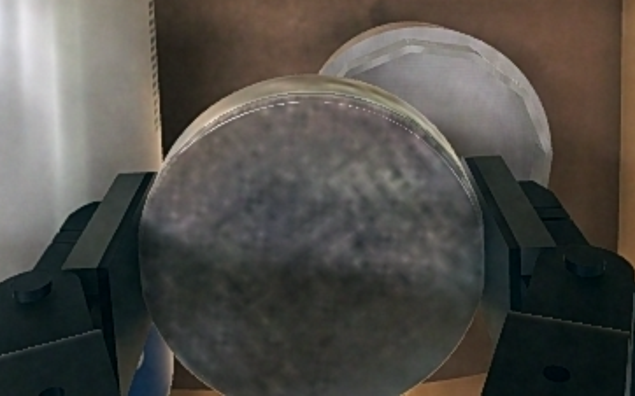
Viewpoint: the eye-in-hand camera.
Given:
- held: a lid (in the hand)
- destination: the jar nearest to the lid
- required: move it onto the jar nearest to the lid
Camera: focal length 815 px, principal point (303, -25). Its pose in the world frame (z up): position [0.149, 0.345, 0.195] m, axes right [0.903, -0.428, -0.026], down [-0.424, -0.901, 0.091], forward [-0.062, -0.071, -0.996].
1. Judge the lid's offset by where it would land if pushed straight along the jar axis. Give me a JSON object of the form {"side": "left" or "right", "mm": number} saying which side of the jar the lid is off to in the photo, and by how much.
{"side": "left", "mm": 22.6}

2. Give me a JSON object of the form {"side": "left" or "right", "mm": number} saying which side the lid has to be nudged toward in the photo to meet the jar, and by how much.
{"side": "right", "mm": 22.6}

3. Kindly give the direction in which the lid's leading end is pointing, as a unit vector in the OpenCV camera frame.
[0.01, -0.16, 0.99]

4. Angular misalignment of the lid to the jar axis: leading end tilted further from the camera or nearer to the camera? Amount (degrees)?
Nearer, 4°

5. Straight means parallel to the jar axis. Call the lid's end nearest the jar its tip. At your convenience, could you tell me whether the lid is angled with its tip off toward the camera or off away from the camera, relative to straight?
Toward

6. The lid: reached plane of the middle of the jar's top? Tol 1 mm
No

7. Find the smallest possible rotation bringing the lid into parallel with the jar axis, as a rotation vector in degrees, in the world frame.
[-4, 1, 0]

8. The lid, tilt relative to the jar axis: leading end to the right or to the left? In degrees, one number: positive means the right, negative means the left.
0

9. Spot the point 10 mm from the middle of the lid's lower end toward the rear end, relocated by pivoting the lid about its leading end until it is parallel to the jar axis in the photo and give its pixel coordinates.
(310, 254)

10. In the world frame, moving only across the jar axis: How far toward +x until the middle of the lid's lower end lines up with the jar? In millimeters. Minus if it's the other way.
21.8

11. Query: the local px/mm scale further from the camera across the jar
4.9

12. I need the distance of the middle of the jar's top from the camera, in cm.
16.8 cm

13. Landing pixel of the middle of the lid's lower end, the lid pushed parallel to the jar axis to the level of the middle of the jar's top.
(313, 185)

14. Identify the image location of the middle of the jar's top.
(425, 168)

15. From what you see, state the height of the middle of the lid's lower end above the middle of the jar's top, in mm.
21.6 mm

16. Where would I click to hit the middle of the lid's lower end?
(311, 229)

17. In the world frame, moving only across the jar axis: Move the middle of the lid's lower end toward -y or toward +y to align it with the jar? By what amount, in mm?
-y, 6.2 mm

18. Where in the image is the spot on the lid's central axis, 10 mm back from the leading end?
(311, 257)

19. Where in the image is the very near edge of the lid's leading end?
(284, 73)
